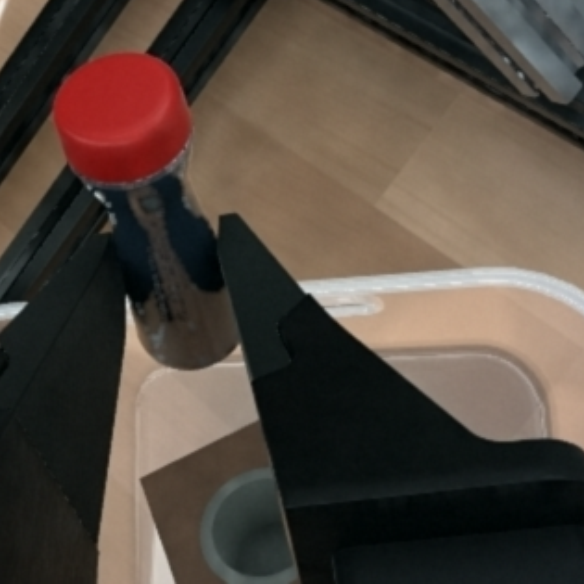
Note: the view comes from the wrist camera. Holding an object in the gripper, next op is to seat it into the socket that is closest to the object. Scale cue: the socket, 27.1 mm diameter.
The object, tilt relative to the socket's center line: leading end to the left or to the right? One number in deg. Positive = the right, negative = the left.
-2

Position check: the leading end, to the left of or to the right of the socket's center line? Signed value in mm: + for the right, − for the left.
5

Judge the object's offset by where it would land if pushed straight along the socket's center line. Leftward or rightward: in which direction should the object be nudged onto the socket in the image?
Leftward

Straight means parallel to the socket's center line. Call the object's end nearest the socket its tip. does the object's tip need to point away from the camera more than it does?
no

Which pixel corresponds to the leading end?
(192, 320)

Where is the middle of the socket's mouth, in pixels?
(262, 525)

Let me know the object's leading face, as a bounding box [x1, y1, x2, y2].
[137, 273, 248, 371]

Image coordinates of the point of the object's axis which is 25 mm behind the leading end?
(168, 250)

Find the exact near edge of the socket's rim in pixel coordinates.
(283, 571)

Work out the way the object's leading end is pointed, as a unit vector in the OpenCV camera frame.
[0.18, 0.56, 0.81]

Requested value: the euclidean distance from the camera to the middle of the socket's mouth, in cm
21.7 cm

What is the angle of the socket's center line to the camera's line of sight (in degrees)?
32

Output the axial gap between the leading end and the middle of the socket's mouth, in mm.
75

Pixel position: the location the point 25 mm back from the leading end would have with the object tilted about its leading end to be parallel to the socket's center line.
(150, 227)

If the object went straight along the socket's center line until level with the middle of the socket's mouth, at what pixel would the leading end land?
(280, 516)
